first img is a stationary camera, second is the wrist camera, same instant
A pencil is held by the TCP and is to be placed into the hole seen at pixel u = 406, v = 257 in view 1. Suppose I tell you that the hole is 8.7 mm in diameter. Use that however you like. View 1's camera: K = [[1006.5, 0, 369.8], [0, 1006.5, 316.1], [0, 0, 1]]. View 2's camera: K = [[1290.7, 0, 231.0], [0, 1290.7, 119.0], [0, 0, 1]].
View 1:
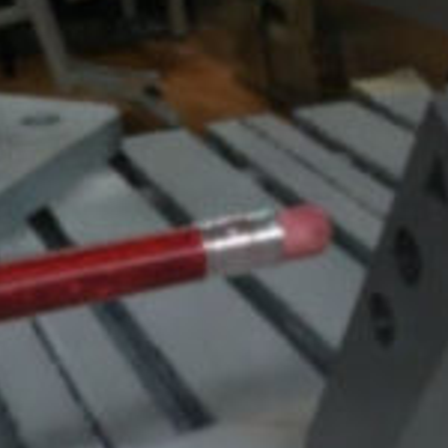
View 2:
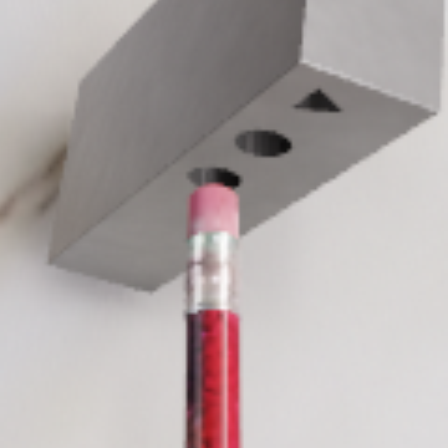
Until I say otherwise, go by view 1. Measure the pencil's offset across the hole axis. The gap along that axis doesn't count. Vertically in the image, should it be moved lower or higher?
Lower
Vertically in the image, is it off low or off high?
High
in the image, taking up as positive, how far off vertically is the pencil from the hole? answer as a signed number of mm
+6 mm
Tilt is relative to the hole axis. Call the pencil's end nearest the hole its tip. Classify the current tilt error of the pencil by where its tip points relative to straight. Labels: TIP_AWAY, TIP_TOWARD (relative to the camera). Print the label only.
TIP_AWAY
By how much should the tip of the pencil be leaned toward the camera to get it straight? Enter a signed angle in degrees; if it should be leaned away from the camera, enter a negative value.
7°
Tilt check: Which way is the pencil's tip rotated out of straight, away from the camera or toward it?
The tip is rotated 7° away from the camera.
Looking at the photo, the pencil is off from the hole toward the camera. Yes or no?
No
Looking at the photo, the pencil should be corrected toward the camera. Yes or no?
Yes
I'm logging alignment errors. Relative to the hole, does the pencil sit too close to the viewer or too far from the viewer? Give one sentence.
It sits too far from the viewer.
